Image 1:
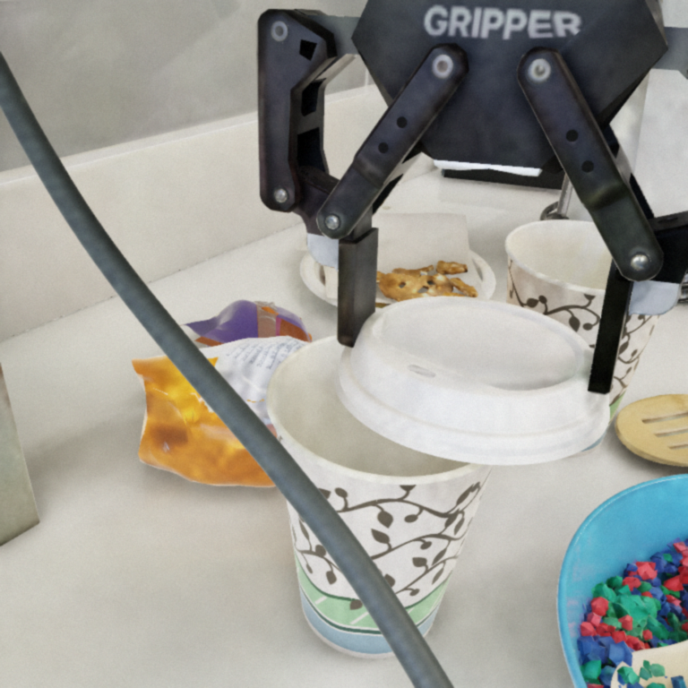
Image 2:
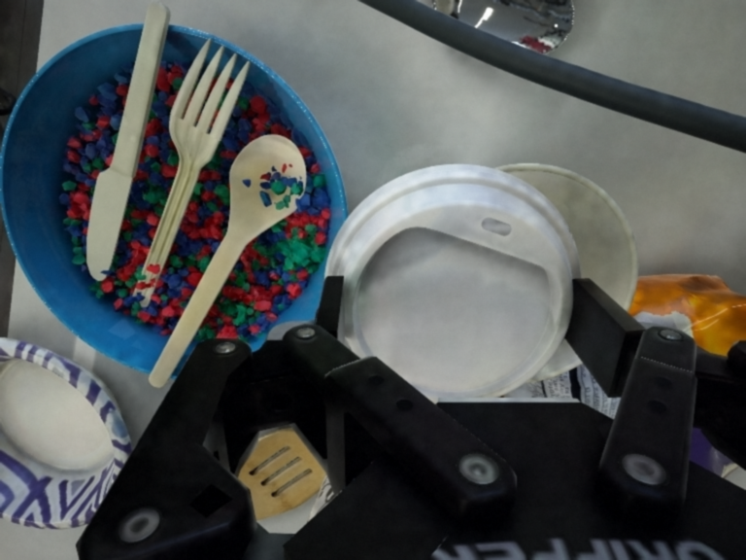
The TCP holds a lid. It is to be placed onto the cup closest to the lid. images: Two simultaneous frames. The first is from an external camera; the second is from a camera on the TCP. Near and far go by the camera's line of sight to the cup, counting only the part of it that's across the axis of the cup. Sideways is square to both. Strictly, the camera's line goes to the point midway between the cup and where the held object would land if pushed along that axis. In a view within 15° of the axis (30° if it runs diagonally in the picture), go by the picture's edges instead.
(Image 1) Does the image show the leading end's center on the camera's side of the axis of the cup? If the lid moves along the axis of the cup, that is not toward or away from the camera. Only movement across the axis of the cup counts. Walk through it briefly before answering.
Image 1: leading end at (469, 385), cup at (390, 394)
Image 2: leading end at (450, 291), cup at (518, 282)
Let g be the gap along the axis, d the offset away from image 1's camera, and s the offset to the right in image 1
s ≈ 26.5 mm
In image 1 it looks 6.0 mm out along the axis: 0.81 g + 0.59 d - 0.04 s = 6.0
In image 2 it looks -10.5 mm out along the axis: 0.37 g + 0.83 d - 0.42 s = -10.5
Solving: g = 12.1 mm, d = -4.6 mm
Answer: yes
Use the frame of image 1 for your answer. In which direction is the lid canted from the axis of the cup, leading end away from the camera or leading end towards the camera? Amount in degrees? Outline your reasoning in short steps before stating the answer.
If it were straight, the lid would be seen about 55° from end-on
It's seen about 62° from end-on
Its rear end leans 62 - 55 = 7° away from the camera, so its leading end points towards the camera
Answer: 7° towards
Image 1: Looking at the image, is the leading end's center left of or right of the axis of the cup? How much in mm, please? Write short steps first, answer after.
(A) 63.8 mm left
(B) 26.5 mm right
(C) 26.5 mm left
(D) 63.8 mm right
Leading end at (469, 385), cup at (390, 394)
Gap along the axis ≈ 12.0 mm
Pushed straight on, it lands at (464, 413)
Its miss has a component of 75.5 px right
Scale that way ≈ 2.85 px/mm
Offset = 75.5 / 2.85 = 26.5 mm
Answer: B
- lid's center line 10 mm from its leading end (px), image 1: (473, 359)
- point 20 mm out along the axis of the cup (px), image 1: (395, 347)
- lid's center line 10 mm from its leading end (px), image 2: (453, 304)
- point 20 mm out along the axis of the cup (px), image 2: (530, 299)
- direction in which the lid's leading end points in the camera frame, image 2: [0.04, -0.40, 0.92]
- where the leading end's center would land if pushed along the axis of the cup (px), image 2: (447, 282)
